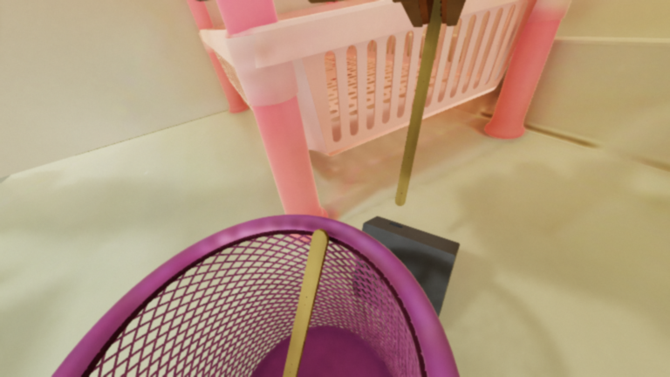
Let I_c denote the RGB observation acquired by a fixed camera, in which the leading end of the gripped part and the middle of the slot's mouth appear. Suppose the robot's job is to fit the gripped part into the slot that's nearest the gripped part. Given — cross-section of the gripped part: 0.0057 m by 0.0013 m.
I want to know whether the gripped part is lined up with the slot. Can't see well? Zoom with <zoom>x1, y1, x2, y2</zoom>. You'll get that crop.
<zoom>340, 140, 440, 240</zoom>
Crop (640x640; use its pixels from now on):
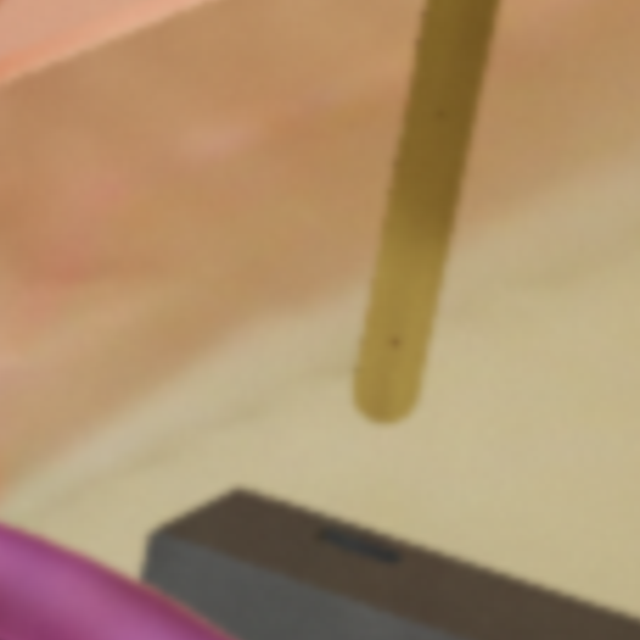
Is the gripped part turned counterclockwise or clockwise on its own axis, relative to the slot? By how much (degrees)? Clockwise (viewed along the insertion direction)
Hard to tell from this view: probably between 1 deg clockwise and 40 deg counterclockwise. A closer look or another angle would help.
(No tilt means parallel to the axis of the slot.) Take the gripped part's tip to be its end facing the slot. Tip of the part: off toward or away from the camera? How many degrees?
Away, 8°
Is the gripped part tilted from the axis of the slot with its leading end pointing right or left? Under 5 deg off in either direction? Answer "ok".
ok
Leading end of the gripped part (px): [379, 420]
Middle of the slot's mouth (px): [358, 546]
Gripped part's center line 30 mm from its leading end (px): [442, 99]
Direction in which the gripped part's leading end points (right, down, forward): [-0.09, 0.94, 0.33]
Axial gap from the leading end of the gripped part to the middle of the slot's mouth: 12 mm
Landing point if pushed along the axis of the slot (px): [352, 543]
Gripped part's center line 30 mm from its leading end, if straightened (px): [450, 96]
